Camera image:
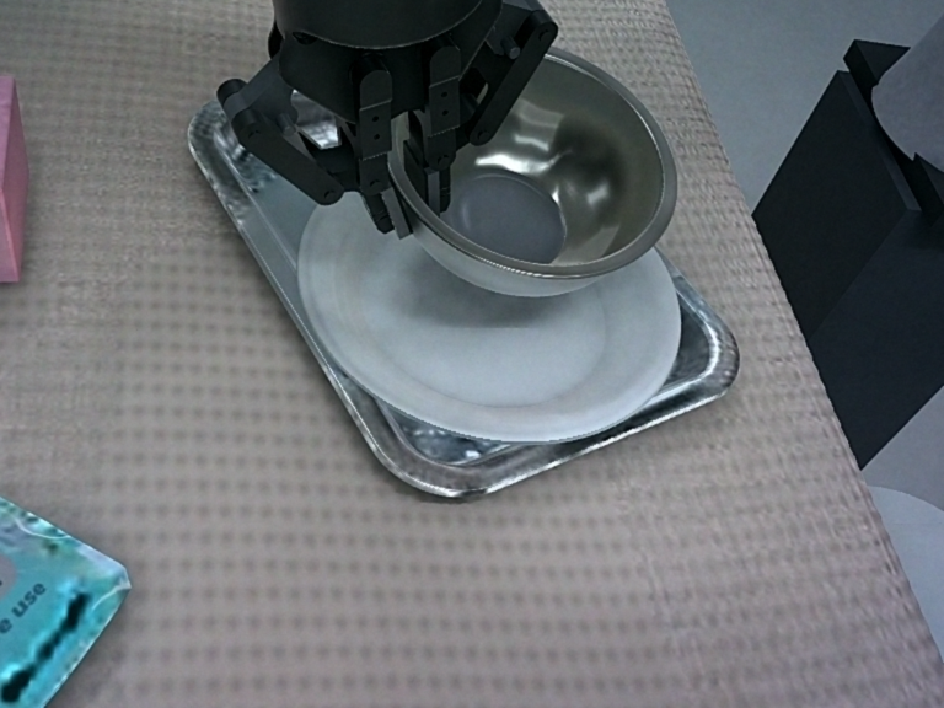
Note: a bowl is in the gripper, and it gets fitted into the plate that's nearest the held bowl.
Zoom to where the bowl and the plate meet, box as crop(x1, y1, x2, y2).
crop(270, 10, 850, 590)
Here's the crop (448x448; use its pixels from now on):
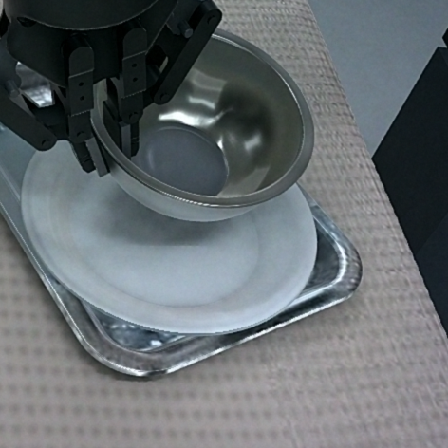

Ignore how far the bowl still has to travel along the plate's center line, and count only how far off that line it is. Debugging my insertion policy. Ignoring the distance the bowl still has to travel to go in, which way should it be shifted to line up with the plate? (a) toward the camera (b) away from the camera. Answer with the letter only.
a

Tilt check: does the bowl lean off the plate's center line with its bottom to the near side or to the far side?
far side

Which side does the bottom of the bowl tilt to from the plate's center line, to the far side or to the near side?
far side
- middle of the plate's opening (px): [174, 207]
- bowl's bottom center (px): [179, 163]
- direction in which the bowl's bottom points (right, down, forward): [-0.22, 0.49, 0.84]
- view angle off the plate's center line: 45°
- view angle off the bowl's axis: 40°
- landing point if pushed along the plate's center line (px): [177, 169]
